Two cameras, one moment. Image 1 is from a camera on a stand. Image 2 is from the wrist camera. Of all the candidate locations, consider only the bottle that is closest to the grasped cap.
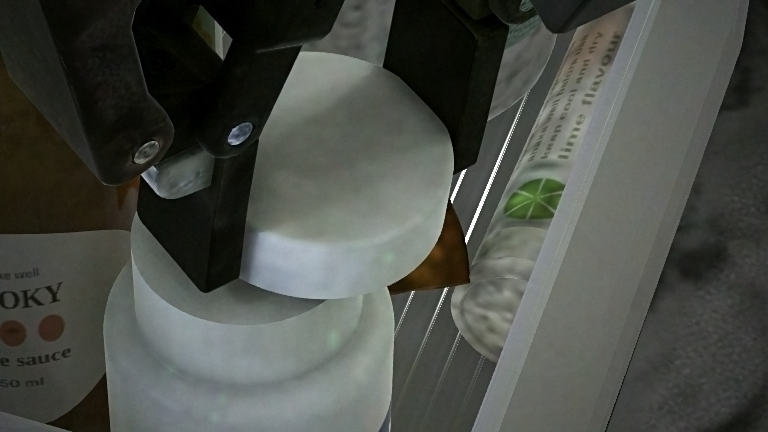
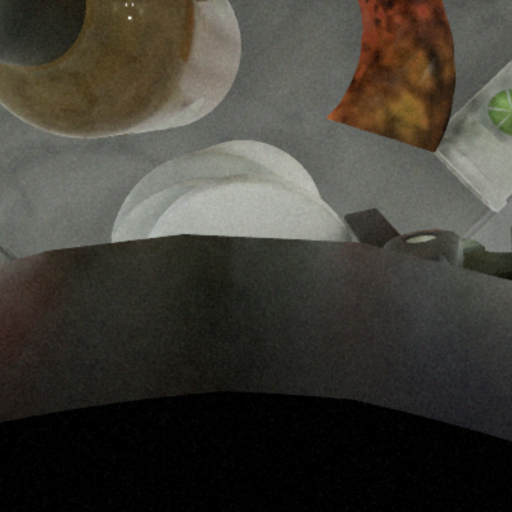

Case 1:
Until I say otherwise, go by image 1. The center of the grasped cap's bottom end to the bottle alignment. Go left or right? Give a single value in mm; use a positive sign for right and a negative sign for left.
-11.3

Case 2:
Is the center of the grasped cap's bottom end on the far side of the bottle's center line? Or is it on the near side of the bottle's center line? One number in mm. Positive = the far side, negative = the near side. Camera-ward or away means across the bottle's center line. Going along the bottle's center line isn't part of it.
4.8

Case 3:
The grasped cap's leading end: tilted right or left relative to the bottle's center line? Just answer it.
left

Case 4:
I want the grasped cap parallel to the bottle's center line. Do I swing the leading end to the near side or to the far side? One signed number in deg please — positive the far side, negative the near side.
1
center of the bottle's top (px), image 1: [246, 233]
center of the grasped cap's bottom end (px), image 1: [311, 197]
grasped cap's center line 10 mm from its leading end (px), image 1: [317, 159]
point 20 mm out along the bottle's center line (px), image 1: [244, 157]
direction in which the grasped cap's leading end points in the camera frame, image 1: [-0.12, 0.67, 0.74]
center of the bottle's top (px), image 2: [195, 278]
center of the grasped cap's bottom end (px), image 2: [249, 283]
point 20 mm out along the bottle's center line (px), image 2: [177, 299]
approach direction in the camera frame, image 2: [0.10, -0.16, 0.98]
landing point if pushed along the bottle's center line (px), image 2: [251, 279]
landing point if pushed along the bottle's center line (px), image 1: [311, 212]

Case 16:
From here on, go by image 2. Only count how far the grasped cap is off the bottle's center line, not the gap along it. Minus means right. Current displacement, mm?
-12.3 mm

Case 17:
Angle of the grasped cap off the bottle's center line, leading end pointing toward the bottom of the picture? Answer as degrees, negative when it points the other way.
-1

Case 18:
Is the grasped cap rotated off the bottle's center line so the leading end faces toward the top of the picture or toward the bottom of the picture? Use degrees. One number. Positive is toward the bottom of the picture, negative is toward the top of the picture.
-1
